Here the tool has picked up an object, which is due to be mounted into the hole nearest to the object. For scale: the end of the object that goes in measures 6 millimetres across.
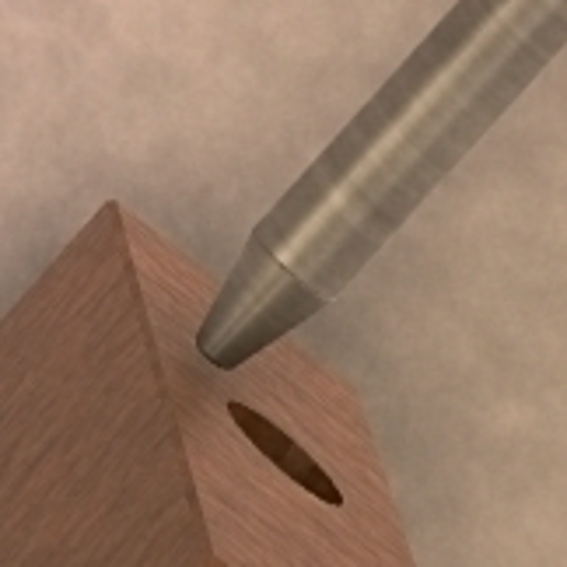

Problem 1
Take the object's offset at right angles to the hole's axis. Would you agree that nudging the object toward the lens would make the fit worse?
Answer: No
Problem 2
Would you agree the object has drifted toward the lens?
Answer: No
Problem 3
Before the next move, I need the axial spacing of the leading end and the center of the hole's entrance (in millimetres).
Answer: 0.9 mm
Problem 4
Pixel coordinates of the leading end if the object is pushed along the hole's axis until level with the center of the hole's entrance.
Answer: (199, 368)
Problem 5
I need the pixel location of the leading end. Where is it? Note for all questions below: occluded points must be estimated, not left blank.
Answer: (210, 356)
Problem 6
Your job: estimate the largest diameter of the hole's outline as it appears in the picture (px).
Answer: 154 px
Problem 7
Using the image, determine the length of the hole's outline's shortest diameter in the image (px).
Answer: 31 px
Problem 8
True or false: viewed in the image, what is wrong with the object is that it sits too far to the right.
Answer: False
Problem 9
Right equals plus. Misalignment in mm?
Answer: -6.6 mm
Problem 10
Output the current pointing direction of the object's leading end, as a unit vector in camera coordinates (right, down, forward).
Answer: [-0.67, 0.73, 0.17]
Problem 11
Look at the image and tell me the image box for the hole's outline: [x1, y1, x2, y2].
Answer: [226, 400, 343, 505]
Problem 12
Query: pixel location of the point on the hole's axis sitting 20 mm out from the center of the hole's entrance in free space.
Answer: (525, 186)
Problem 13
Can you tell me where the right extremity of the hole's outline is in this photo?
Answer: (342, 504)
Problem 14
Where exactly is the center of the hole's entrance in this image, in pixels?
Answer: (285, 453)
